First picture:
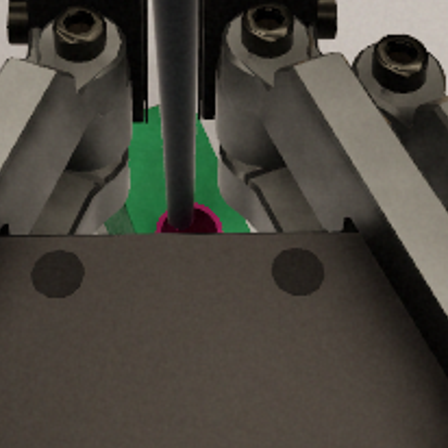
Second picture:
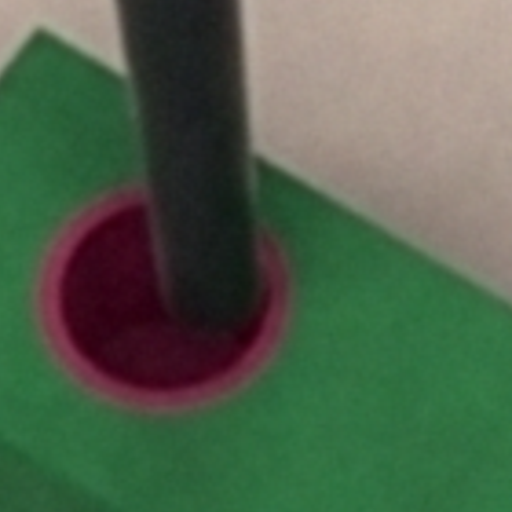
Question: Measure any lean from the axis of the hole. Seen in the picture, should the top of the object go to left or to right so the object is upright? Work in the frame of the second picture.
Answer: right
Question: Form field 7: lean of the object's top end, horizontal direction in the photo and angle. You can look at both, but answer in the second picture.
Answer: Left, 2°
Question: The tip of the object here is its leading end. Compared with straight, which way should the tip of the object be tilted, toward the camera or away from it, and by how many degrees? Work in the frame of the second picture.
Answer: Away from the camera, 5°
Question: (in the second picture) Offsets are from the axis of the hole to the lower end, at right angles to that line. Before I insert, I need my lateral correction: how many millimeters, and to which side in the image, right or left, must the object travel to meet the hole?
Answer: 2.7 mm, left
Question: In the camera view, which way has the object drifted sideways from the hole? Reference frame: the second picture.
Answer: To the right
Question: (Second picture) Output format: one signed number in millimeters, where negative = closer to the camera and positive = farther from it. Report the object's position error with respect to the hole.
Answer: -1.2
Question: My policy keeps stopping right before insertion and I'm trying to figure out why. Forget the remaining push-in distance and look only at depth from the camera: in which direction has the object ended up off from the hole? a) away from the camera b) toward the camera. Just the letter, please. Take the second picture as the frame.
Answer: b
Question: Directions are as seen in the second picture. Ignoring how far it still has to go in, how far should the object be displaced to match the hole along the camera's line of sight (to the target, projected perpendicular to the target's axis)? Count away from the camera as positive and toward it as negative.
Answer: +1.2 mm
